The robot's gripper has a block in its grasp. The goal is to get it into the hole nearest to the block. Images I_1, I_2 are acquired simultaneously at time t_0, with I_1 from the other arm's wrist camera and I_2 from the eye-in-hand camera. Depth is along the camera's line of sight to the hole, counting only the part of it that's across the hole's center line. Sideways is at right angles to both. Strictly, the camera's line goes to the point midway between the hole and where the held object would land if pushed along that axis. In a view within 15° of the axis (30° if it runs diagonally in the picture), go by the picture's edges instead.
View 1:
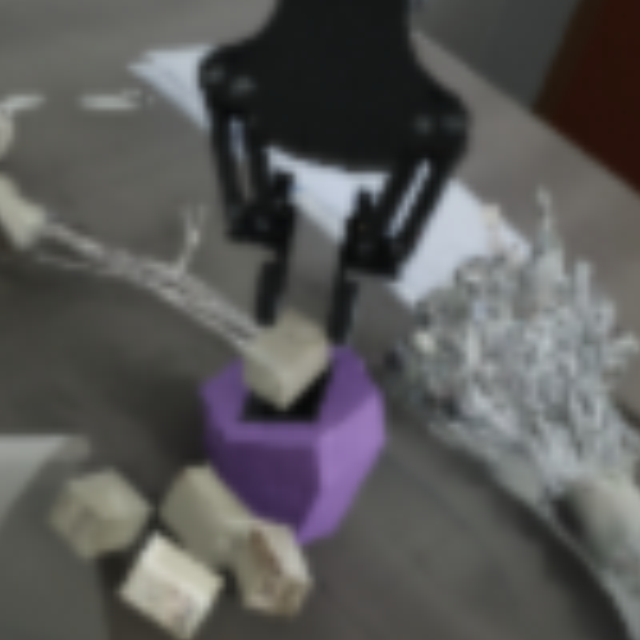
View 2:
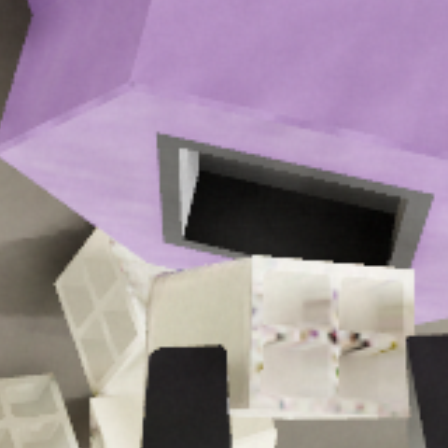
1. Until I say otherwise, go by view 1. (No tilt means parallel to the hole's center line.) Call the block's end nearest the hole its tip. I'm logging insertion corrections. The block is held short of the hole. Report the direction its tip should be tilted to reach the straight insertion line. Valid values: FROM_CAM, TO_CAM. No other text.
TO_CAM
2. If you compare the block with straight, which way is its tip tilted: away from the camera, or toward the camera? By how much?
Away from the camera, 13.9 degrees
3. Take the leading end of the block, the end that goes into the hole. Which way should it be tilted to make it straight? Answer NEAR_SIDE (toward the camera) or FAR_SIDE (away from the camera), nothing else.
NEAR_SIDE
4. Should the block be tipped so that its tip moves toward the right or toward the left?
Its tip should move toward the right.
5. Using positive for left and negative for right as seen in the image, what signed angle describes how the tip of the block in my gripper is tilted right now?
6.9°
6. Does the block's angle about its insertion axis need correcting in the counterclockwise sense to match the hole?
Yes.
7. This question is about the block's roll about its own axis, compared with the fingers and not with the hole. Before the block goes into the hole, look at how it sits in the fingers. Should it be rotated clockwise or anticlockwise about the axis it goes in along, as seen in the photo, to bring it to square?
It should be rotated anticlockwise.
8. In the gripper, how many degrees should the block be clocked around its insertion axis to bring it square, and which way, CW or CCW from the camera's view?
25.9° CCW
